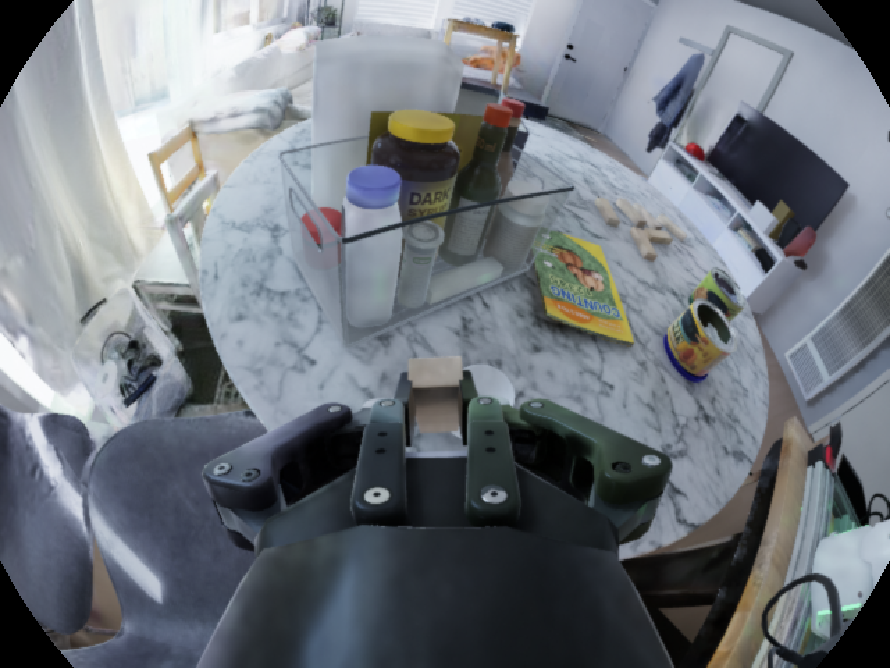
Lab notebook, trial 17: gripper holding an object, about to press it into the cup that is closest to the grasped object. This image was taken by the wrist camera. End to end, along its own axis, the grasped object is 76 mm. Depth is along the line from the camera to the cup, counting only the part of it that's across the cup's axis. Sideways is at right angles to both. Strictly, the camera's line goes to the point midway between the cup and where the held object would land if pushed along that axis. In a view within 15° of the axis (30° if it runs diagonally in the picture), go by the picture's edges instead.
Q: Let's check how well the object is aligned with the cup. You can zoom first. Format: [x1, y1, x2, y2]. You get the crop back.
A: [320, 320, 600, 600]
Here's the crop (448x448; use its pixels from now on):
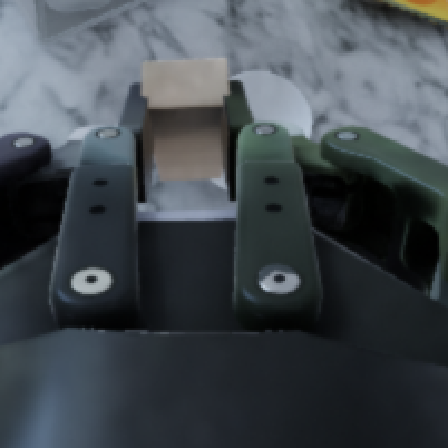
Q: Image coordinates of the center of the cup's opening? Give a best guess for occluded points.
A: (264, 114)
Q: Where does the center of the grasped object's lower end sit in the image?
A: (190, 162)
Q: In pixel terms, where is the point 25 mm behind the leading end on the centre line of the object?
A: (188, 142)
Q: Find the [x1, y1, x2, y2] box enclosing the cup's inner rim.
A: [216, 72, 310, 160]
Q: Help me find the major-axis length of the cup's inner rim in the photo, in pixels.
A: 98
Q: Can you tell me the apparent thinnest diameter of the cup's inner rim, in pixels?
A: 83
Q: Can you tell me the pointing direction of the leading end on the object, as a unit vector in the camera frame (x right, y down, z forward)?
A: [0.00, 0.52, 0.85]
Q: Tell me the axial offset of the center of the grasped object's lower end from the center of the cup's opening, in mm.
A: 6.8
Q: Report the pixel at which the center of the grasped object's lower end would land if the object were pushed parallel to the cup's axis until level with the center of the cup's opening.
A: (187, 168)
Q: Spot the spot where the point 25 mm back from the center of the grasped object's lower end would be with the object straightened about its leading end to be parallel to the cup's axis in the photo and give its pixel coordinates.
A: (202, 137)
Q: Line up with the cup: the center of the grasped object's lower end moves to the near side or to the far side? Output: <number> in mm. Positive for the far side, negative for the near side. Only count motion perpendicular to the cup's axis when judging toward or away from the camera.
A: 42.2
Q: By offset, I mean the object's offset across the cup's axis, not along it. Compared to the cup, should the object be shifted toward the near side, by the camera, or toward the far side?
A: Toward the far side, 42.2 mm.
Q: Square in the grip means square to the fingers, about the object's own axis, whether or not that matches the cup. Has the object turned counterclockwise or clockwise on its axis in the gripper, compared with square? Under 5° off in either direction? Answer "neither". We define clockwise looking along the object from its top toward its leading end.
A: neither
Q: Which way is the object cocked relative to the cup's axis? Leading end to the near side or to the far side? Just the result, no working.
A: Far side
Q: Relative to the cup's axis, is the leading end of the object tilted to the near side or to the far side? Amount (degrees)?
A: 10° to the far side
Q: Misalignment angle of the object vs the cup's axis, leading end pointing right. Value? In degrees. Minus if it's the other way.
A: 8
